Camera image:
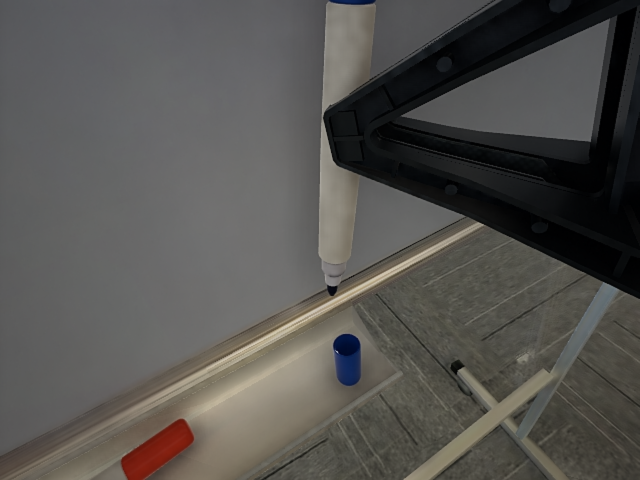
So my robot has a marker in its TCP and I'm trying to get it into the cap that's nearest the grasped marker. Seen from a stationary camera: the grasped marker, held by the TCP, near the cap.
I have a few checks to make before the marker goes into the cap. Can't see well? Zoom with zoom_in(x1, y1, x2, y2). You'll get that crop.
zoom_in(260, 210, 440, 390)
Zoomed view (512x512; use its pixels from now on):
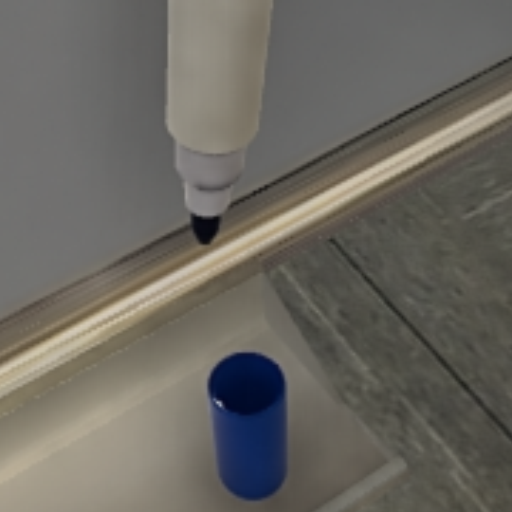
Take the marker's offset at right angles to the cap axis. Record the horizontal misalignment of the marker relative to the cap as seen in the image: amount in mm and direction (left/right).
4.2 mm left
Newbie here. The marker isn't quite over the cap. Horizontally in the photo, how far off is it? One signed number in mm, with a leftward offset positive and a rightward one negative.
+4.2 mm
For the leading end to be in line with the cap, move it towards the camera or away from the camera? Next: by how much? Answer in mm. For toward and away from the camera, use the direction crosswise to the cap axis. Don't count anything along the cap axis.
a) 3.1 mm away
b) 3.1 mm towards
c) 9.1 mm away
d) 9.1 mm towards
d
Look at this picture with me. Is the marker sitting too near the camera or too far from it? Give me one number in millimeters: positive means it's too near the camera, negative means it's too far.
-9.1 mm
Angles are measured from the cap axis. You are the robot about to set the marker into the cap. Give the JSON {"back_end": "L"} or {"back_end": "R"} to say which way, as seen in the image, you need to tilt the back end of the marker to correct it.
{"back_end": "L"}
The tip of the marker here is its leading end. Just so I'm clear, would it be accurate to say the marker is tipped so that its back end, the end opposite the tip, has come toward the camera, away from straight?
No
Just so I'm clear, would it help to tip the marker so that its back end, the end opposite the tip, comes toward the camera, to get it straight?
Yes
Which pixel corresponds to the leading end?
(204, 242)
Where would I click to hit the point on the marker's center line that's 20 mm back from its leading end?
(212, 125)
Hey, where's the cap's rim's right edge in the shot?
(279, 381)
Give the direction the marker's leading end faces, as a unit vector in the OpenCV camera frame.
[-0.03, 0.78, 0.63]
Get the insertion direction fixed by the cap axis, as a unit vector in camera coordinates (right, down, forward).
[0.08, 0.75, 0.65]
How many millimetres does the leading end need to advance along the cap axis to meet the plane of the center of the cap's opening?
18.8 mm
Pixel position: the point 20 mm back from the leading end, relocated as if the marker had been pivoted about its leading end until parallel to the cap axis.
(194, 130)
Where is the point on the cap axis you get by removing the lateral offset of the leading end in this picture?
(241, 297)
